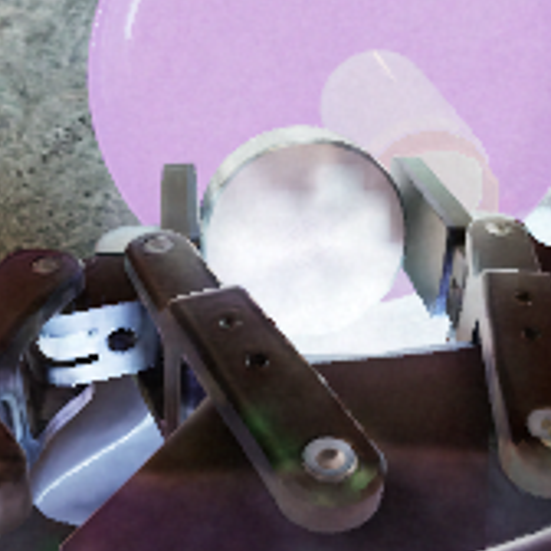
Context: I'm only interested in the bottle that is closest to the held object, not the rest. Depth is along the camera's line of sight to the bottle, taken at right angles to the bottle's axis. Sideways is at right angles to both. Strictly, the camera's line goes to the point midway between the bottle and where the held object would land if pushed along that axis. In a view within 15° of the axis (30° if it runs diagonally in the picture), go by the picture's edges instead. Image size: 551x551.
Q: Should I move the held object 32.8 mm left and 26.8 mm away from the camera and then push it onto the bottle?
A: Not yet. That move goes the wrong way. Tilt the held object's back end 8° left and 8° away from the camera, pivoting on its leading end. Move the held object 32.8 mm right and 26.8 mm away from the camera. Then push it straight on.
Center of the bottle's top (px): (434, 210)
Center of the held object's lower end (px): (296, 223)
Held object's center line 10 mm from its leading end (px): (304, 237)
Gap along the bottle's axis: 27.0 mm
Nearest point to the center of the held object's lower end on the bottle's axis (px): (462, 261)
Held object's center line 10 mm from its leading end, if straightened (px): (300, 245)
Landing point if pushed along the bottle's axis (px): (287, 173)
